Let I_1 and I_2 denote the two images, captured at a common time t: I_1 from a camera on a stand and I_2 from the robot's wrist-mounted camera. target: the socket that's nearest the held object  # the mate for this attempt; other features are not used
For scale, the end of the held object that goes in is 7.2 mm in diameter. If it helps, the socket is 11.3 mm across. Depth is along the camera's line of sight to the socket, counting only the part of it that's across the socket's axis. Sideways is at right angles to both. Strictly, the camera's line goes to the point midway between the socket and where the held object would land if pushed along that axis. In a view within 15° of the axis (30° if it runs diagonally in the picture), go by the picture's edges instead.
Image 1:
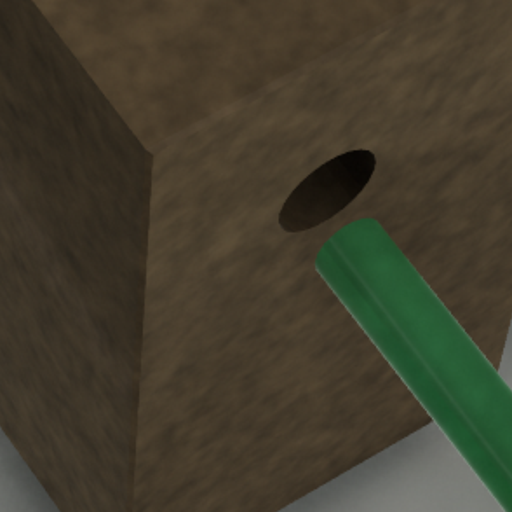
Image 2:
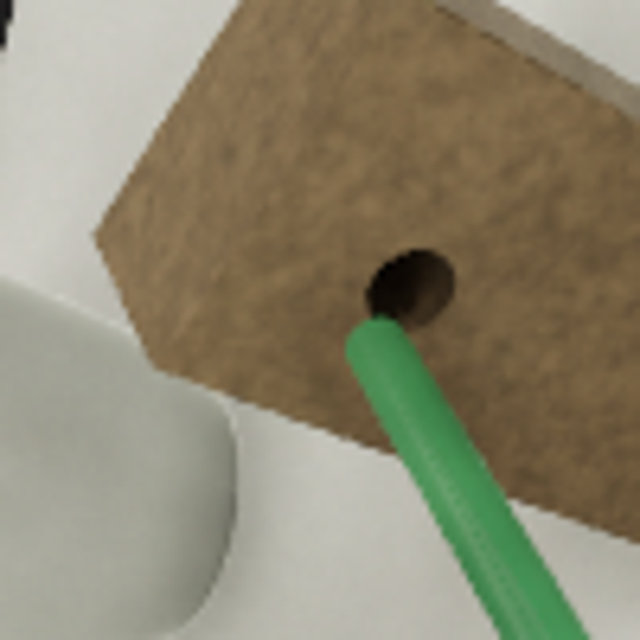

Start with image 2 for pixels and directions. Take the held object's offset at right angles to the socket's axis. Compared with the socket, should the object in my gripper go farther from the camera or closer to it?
It should go farther from the camera.
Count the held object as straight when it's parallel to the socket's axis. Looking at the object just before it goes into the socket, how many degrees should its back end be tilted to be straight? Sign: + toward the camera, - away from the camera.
-2°
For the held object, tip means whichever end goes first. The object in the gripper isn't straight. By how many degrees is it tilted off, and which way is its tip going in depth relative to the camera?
2°, tip away from the camera
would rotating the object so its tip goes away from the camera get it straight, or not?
no
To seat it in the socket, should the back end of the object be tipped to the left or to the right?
right
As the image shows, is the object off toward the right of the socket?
No
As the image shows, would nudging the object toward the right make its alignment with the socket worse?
No
